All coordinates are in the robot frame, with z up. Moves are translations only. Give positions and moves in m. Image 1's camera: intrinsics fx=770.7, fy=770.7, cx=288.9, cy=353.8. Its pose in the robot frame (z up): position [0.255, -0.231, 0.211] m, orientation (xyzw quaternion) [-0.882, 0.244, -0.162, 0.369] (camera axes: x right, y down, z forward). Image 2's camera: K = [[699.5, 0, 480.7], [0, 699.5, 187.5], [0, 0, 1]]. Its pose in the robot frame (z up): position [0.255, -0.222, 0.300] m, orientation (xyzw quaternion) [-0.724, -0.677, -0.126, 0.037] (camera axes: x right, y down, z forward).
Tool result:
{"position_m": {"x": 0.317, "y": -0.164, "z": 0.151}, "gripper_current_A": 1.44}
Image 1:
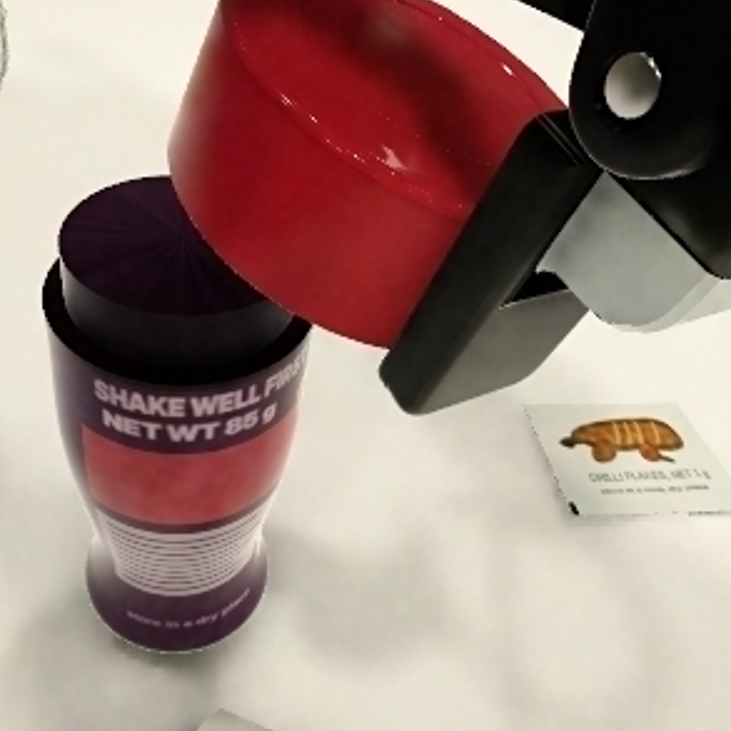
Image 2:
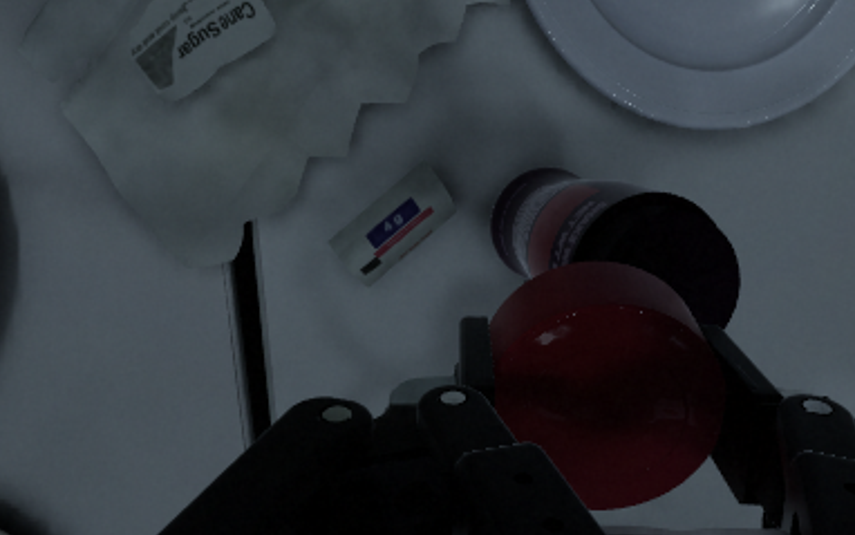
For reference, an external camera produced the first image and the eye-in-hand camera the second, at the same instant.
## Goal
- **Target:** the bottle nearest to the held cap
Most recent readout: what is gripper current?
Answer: 1.44 A
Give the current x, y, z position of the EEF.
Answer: {"x": 0.317, "y": -0.164, "z": 0.151}
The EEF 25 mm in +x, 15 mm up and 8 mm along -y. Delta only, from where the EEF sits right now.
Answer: {"x": 0.025, "y": -0.008, "z": 0.015}
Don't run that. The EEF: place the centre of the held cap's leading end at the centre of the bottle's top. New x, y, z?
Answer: {"x": 0.311, "y": -0.131, "z": 0.127}
